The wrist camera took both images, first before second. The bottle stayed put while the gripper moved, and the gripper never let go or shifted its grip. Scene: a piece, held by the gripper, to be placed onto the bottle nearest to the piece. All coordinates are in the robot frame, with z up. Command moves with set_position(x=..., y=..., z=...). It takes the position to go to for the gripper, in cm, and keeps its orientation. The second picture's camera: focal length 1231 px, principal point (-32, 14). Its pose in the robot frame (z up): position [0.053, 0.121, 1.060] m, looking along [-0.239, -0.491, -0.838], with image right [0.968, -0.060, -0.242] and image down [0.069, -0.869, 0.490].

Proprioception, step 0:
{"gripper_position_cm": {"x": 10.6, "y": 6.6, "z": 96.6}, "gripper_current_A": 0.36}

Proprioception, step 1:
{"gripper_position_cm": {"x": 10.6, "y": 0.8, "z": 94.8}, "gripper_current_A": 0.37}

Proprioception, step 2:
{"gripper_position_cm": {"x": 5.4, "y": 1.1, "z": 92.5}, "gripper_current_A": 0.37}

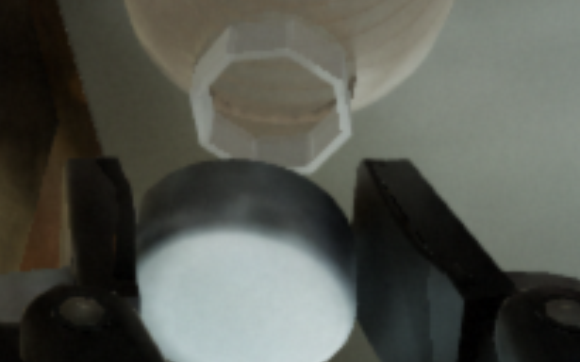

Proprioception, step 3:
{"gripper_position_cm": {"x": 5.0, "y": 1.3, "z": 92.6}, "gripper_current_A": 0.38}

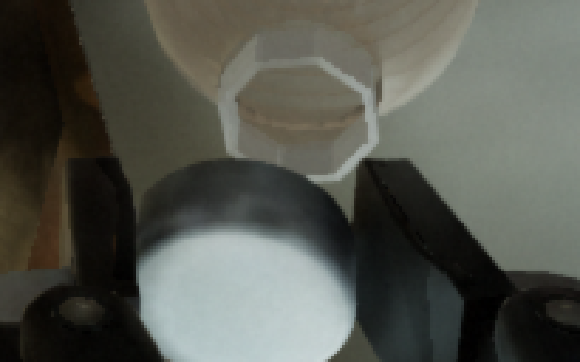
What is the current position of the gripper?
{"x": 5.0, "y": 1.3, "z": 92.6}
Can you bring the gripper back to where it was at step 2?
set_position(x=5.4, y=1.1, z=92.5)
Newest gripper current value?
0.38 A
